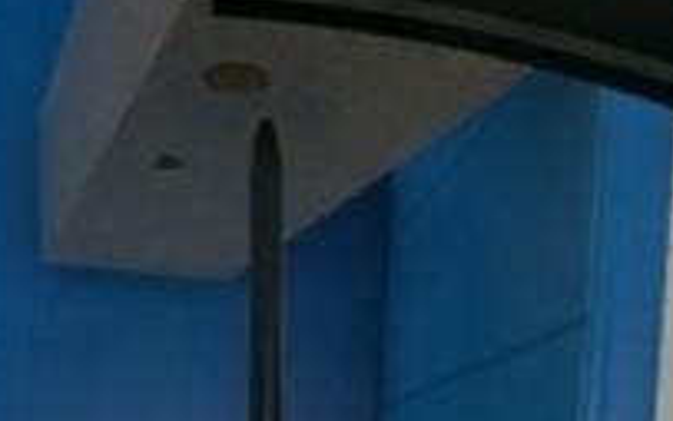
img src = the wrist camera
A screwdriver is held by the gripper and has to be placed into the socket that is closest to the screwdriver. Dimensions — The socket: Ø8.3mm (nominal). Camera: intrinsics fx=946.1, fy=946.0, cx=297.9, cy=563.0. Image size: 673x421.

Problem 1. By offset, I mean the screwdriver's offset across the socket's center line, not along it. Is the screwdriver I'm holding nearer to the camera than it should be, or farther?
It's farther than it should be.
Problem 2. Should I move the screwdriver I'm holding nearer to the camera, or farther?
I should move it nearer.
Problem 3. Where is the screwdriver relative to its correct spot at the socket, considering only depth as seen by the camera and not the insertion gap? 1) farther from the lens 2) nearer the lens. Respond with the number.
1
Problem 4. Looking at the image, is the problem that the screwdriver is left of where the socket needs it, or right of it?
It's right of it.
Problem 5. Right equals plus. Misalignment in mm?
3.5 mm
